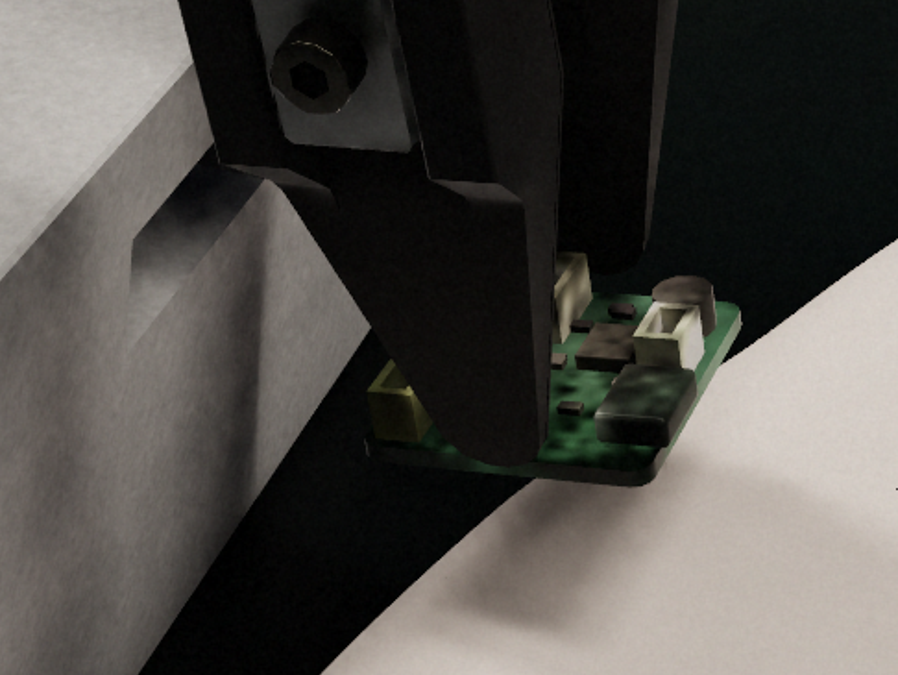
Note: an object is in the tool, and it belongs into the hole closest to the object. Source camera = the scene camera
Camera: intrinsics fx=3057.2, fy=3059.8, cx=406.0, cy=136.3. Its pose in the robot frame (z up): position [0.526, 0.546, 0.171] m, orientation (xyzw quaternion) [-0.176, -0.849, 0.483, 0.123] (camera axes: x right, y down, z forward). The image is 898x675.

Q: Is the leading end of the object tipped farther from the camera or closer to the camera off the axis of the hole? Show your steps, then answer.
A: If it were straight, the object would be seen about 75° from end-on
It's seen about 66° from end-on
Its rear end leans 75 - 66 = 9° closer to the camera, so its leading end points farther from the camera
Answer: Farther

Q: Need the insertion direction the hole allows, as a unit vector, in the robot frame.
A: [0.71, -0.70, 0.00]

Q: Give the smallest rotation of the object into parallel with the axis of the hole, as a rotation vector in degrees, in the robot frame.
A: [-8, -8, 3]

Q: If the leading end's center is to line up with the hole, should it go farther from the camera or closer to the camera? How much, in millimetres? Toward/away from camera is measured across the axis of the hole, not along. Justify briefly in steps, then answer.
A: Leading end at [416, 345], hole at [199, 211]
Gap along the axis ≈ 21.4 mm
Pushed straight in, it lands at [165, 286]
Its miss has a component of 16.0 px closer to the camera
Scale that way ≈ 4.18 px/mm
Offset = 16.0 / 4.18 = 3.8 mm
Answer: 3.8 mm farther

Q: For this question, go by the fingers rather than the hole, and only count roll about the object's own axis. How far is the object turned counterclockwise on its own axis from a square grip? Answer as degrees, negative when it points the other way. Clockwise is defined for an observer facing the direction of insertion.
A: -7

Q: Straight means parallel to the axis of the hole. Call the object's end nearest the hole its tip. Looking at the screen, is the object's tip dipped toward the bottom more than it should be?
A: Yes

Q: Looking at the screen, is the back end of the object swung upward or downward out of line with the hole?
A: upward

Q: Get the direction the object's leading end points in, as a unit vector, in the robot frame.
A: [0.66, -0.72, -0.20]

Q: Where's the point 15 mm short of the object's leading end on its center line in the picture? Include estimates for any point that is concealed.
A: [595, 360]

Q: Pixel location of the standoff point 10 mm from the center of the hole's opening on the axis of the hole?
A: [313, 237]

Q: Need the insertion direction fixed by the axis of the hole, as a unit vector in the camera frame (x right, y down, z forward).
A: [-0.94, -0.20, 0.28]

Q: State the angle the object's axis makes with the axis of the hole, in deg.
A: 12
